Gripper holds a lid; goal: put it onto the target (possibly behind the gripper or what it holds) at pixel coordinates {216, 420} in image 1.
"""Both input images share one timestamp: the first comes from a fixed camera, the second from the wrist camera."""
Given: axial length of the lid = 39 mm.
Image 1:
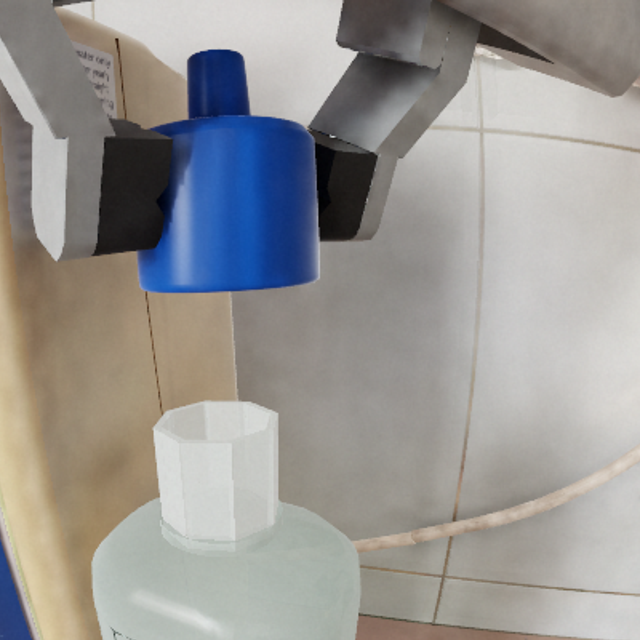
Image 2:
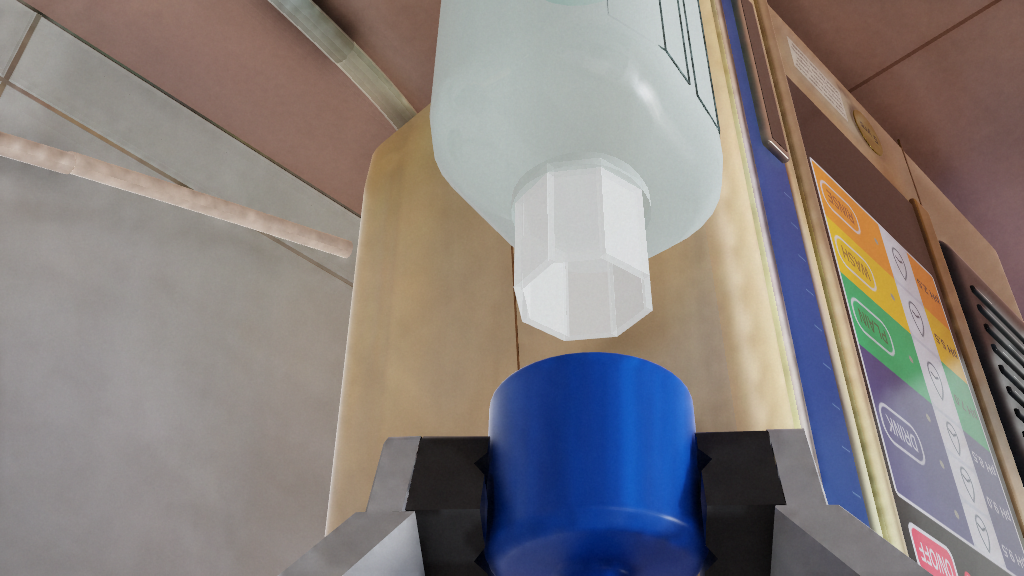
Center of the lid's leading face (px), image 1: (229, 282)
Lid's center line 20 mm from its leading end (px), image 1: (222, 160)
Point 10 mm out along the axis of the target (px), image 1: (213, 368)
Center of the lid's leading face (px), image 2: (590, 406)
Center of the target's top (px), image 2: (584, 299)
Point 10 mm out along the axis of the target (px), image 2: (585, 348)
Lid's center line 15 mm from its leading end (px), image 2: (593, 502)
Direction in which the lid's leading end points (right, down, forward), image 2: [0.02, -0.79, 0.62]
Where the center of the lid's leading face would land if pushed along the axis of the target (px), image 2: (585, 268)
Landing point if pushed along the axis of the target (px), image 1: (236, 432)

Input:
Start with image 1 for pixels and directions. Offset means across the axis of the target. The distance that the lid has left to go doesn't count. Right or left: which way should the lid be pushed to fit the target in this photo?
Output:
It should be pushed to the left.

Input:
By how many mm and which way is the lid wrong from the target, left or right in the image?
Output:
3.4 mm right

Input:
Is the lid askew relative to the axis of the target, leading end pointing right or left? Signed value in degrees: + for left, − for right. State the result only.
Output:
-1

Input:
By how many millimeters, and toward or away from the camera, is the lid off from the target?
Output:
6.9 mm toward the camera.

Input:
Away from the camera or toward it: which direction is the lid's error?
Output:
Toward the camera.

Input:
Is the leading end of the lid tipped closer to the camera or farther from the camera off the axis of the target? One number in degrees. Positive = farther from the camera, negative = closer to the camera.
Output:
-1

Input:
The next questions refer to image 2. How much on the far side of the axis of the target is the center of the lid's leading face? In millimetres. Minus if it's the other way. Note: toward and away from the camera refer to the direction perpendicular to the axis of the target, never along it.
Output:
-7.7
